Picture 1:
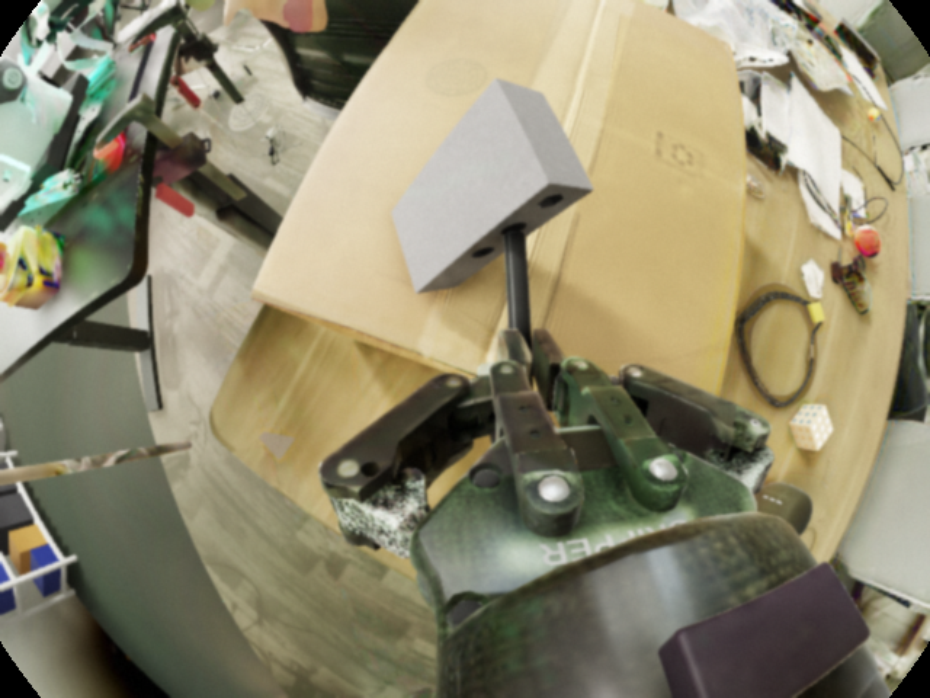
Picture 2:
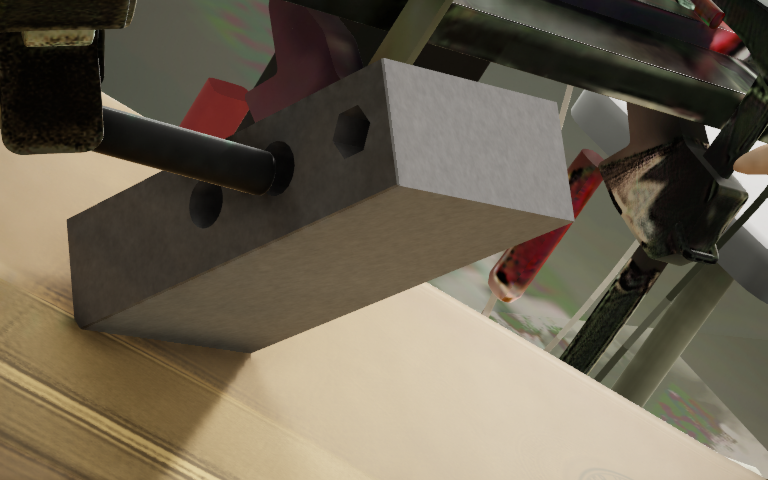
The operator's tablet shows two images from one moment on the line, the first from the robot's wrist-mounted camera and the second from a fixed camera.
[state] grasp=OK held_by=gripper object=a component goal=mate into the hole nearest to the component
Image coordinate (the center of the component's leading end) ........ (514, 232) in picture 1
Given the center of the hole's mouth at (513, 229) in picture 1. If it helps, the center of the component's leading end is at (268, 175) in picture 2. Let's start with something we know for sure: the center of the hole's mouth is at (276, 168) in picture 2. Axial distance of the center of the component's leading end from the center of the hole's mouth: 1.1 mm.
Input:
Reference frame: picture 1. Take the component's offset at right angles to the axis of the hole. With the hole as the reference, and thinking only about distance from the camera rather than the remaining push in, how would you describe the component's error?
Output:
Further from the camera than the target
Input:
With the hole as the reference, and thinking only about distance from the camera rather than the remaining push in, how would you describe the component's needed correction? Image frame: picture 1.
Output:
Closer to the camera
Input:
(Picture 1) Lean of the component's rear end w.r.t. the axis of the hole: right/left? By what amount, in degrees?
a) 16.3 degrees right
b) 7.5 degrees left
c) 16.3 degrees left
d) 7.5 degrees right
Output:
c
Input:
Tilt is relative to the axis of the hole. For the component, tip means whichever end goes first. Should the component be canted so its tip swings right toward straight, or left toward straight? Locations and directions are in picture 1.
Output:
Left
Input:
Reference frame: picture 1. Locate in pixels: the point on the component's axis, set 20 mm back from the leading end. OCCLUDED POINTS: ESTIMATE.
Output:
(517, 273)
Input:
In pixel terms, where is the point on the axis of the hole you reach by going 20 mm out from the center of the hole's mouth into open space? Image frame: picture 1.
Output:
(528, 267)
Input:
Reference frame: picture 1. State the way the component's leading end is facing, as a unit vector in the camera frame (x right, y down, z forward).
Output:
[-0.04, -1.00, 0.00]
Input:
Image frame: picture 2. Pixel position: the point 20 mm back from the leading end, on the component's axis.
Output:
(192, 154)
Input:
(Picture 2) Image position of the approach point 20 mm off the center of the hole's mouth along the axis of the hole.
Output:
(210, 155)
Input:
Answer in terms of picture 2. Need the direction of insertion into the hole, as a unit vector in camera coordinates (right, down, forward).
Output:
[0.72, 0.13, 0.68]
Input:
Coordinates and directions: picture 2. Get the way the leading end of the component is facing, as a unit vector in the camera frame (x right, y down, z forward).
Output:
[0.86, 0.23, 0.46]
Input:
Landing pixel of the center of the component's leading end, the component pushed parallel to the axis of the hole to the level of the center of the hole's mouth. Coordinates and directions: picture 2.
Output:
(272, 176)
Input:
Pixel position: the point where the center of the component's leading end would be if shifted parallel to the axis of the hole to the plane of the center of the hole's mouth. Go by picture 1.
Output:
(513, 230)
